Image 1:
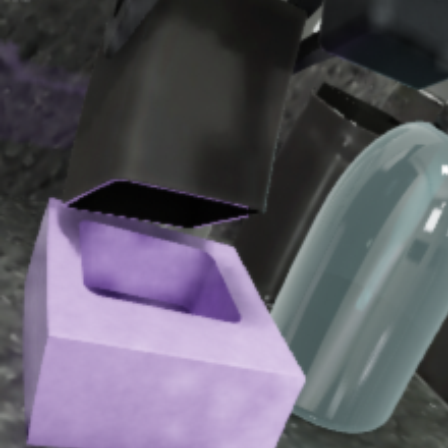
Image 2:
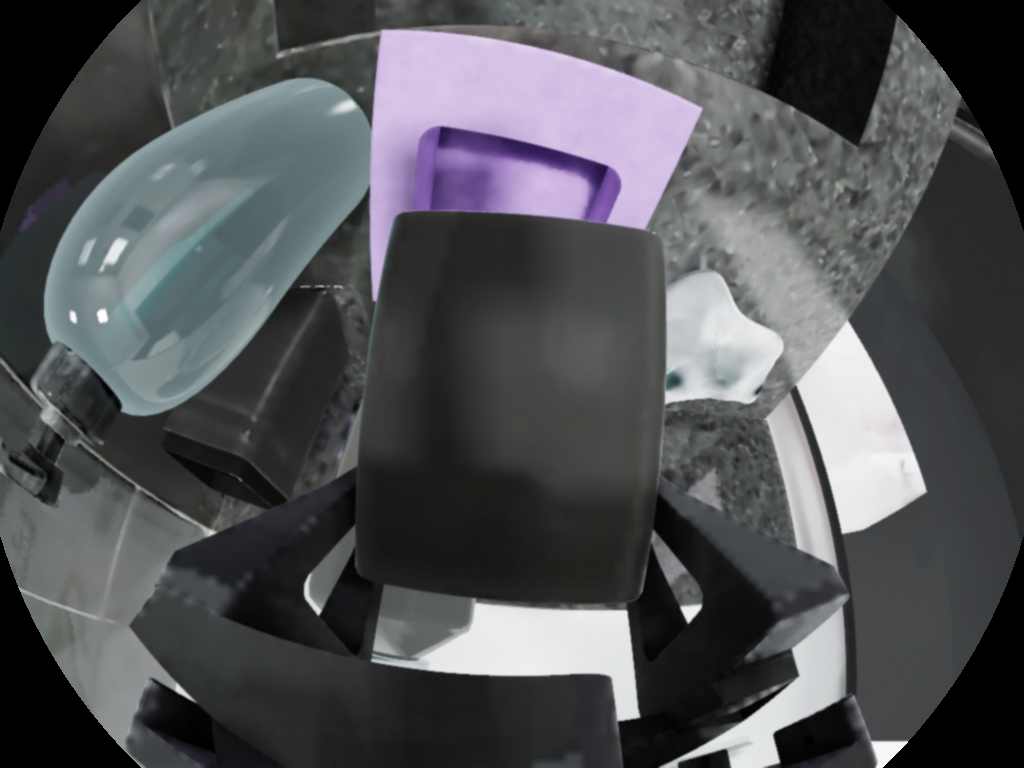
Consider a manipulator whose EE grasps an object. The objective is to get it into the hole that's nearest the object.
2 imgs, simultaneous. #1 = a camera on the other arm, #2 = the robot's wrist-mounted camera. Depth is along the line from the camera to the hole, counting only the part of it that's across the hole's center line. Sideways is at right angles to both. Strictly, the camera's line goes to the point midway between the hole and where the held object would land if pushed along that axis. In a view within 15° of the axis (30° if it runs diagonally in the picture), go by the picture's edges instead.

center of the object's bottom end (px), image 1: (158, 207)
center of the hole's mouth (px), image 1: (156, 269)
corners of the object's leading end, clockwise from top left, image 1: (56, 206), (114, 177), (271, 212), (191, 229)
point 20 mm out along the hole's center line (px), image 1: (173, 224)
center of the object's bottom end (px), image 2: (525, 269)
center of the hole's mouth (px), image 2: (503, 227)
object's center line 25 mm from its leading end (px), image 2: (518, 348)
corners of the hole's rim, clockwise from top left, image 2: (420, 123), (627, 172), (565, 314), (408, 280)
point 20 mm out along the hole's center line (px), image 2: (497, 256)
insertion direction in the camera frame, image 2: [0.09, -0.79, 0.61]
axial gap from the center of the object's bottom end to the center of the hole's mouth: 25.2 mm
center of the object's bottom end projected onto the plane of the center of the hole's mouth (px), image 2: (529, 231)
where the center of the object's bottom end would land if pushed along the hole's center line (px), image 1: (136, 265)
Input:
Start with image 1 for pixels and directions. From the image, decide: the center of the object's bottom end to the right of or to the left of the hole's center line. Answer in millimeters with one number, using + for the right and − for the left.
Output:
-8.6
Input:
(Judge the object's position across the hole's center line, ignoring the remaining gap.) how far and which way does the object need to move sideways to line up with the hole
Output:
8.6 mm right
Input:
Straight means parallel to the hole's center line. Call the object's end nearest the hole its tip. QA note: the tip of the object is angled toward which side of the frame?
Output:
Right
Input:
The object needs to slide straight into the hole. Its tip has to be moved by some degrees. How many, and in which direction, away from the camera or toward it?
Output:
28.9 degrees, away from the camera.
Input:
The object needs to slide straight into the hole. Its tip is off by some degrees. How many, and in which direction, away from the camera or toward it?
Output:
28.9 degrees, toward the camera.
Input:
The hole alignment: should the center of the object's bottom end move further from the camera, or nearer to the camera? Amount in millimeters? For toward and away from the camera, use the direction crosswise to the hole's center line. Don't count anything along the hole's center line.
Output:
further, 3.5 mm
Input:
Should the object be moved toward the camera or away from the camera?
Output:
away from the camera
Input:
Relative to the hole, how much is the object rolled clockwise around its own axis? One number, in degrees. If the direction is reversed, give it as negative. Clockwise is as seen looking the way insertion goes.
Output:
-9.9
